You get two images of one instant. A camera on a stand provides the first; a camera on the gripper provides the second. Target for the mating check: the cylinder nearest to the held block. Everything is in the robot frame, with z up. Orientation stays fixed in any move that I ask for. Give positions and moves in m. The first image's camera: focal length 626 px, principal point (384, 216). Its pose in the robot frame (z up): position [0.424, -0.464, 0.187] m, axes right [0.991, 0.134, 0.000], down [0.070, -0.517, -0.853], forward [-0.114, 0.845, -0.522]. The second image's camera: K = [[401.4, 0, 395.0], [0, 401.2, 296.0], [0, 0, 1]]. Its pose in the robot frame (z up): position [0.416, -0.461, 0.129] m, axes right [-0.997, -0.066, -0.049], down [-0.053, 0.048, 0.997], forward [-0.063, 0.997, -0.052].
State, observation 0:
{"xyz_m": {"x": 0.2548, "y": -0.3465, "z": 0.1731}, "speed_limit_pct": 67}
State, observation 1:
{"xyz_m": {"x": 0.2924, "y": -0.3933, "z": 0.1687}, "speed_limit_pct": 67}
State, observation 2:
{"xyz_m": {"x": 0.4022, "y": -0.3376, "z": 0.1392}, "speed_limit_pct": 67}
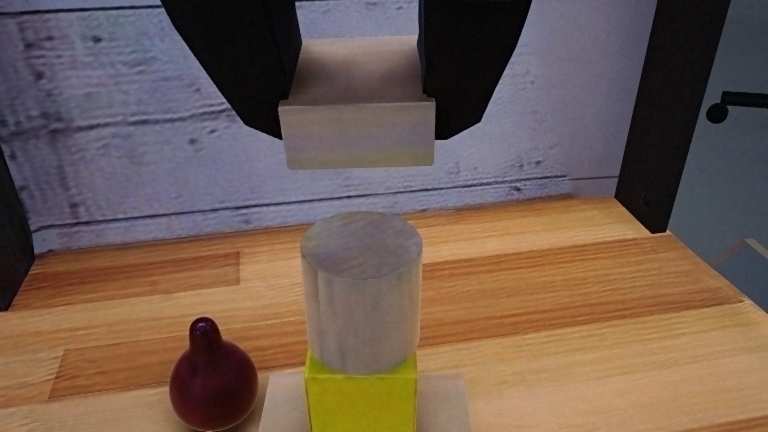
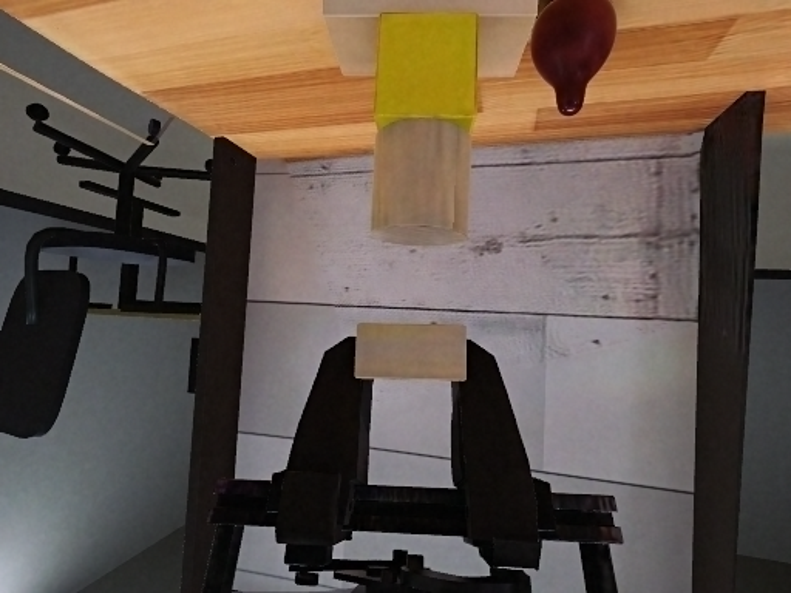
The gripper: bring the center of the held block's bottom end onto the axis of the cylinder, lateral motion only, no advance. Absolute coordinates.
{"x": 0.4018, "y": -0.3396, "z": 0.1392}
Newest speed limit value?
67%
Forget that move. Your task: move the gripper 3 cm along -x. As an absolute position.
{"x": 0.3722, "y": -0.3376, "z": 0.1392}
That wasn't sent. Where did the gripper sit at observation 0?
{"x": 0.2548, "y": -0.3465, "z": 0.1731}
